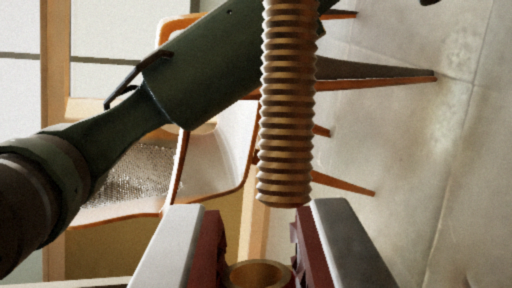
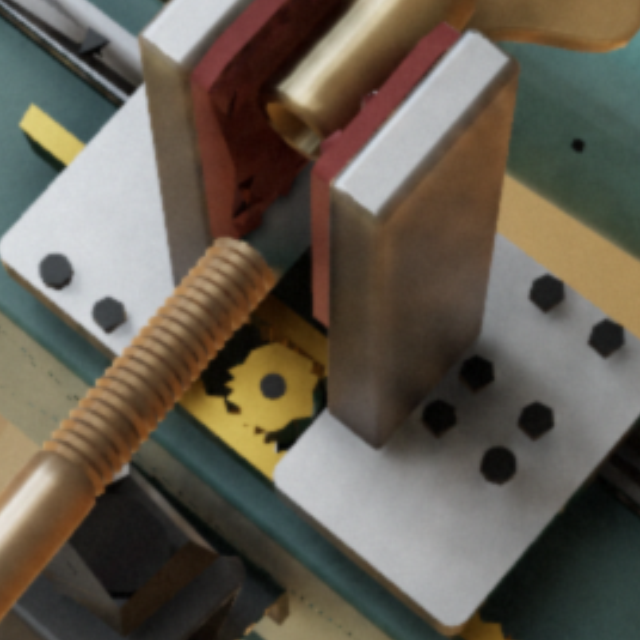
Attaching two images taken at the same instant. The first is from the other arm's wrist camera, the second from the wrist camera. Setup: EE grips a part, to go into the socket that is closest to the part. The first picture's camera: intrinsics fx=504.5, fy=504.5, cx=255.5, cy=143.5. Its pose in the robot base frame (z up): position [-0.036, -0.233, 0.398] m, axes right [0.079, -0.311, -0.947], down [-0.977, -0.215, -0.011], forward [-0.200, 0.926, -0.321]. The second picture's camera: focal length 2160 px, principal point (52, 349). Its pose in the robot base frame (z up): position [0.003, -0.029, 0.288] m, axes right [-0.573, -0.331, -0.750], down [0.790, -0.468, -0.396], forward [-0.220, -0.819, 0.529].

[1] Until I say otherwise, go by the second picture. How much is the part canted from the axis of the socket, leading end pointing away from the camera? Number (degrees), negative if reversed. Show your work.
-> If it were straight, the part would be seen about 76° from end-on
It's seen about 64° from end-on
Its back end leans 76 - 64 = 12° closer to the camera, so its leading end points farther from the camera
Answer: 12
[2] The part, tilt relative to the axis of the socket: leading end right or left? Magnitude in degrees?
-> left, 2°
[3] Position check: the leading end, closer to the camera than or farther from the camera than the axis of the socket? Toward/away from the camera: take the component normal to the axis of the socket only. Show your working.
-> The second picture: leading end at (249, 257), socket at (296, 130)
The first picture: leading end at (283, 205), socket at (256, 275)
Let g be the gap along the axis, d the offset away from the second picture's camera, and s the offset to the right in the second picture
s ≈ 4.3 mm
In the second picture it looks 10.7 mm out along the axis: 0.96 g + 0.3 d = 10.7
In the first picture it looks 7.4 mm out along the axis: 0.88 g - 0.46 d - 0.13 s = 7.4
Solving: g = 10.4 mm, d = 2.5 mm
Answer: farther
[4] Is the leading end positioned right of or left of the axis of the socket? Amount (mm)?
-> right, 4.3 mm
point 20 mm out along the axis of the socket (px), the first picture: (248, 116)
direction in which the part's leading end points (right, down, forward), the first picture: [-0.04, 1.00, 0.04]
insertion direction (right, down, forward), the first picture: [0.04, 0.97, 0.24]
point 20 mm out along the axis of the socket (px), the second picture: (142, 301)
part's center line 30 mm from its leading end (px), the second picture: (34, 514)
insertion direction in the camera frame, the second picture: [0.66, -0.73, 0.15]
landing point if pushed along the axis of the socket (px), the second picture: (327, 170)
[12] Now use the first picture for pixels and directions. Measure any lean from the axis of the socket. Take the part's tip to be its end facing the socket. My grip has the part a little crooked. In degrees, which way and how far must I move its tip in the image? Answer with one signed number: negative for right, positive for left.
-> -4°
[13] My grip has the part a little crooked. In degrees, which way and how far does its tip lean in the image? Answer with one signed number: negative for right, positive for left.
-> 4°
